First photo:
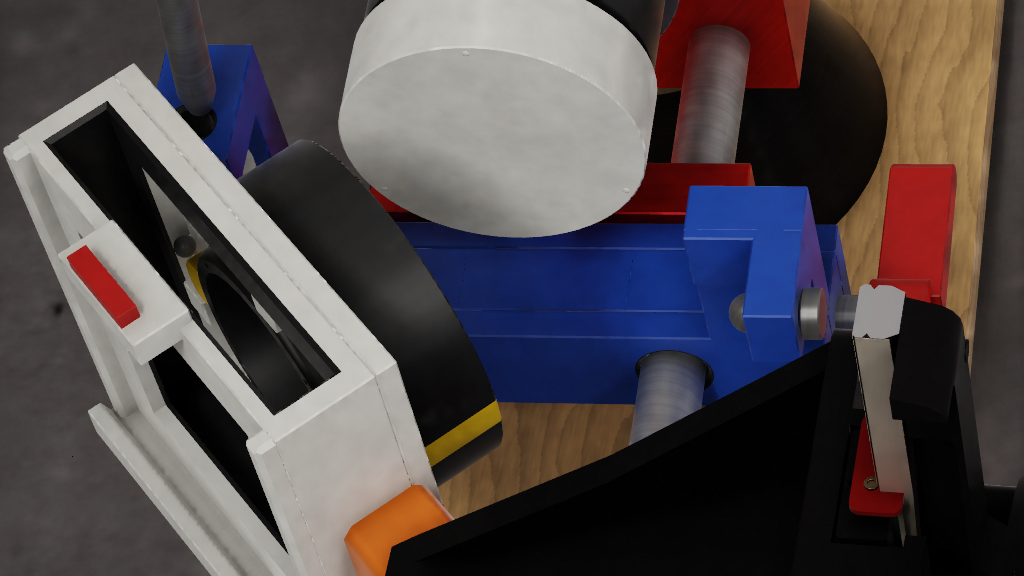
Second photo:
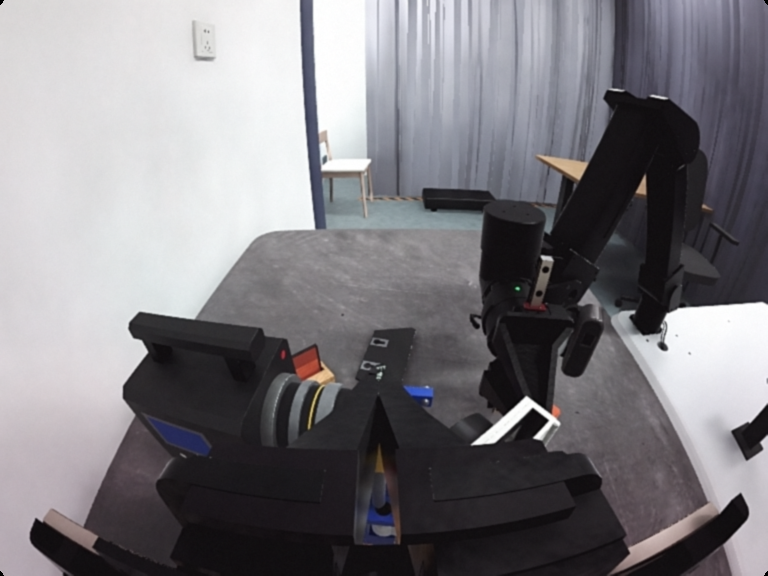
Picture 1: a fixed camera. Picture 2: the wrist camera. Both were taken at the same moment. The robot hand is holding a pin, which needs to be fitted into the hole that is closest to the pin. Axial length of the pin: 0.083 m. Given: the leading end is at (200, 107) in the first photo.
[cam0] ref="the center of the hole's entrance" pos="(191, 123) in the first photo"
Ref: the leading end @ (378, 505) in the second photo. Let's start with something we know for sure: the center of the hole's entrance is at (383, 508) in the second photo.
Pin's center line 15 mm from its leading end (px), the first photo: (188, 54)
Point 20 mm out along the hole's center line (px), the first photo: (163, 51)
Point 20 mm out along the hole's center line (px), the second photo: (383, 497)
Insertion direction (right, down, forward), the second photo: [0.01, 0.83, 0.56]
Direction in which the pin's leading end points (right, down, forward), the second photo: [-0.01, 0.88, 0.47]
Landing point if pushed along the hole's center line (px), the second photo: (378, 505)
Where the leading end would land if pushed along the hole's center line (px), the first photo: (201, 111)

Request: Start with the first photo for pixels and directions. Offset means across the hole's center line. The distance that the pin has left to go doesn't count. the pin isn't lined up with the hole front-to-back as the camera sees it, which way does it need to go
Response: forward, toward the camera

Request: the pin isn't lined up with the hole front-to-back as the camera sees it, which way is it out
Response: back, away from the camera

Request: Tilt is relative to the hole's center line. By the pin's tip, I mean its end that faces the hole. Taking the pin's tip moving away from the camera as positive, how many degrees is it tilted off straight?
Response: 3°

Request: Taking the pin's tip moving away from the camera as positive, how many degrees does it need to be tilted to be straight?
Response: -3°

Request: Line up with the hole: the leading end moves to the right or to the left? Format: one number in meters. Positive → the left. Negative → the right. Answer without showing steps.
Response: +0.0025

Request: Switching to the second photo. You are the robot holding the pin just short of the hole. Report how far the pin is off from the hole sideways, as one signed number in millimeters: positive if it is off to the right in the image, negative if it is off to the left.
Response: -2.5 mm

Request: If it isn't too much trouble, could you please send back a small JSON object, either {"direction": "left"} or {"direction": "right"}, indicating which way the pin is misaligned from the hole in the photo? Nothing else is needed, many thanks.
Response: {"direction": "left"}
